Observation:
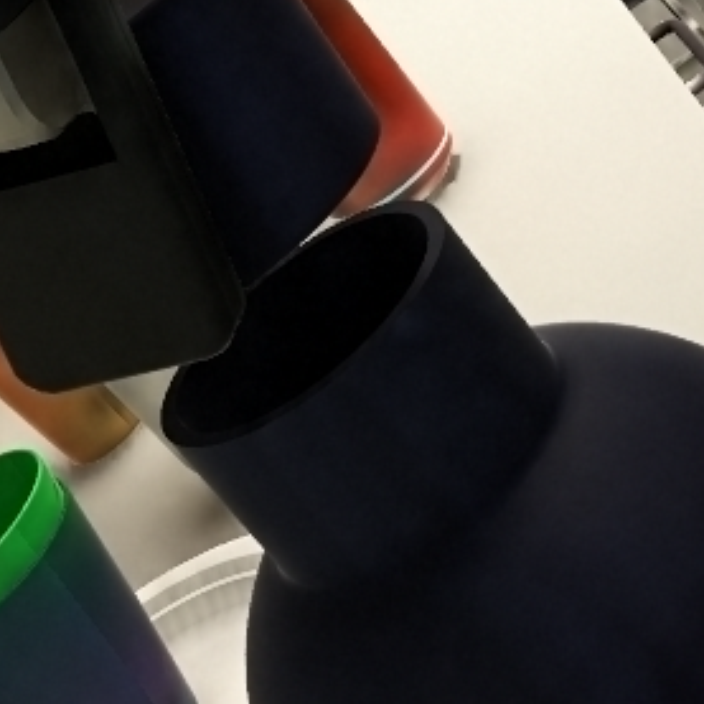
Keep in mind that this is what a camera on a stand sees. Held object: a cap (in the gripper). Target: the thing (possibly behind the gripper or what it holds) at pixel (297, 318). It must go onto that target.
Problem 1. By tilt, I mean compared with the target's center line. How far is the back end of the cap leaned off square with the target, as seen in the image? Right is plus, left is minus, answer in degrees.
4°

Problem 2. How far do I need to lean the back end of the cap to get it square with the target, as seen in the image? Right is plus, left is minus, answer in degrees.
-4°

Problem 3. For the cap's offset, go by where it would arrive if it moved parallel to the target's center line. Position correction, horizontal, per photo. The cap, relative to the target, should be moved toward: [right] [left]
Right

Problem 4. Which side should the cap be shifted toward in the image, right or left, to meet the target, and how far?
Right, 1.7 mm
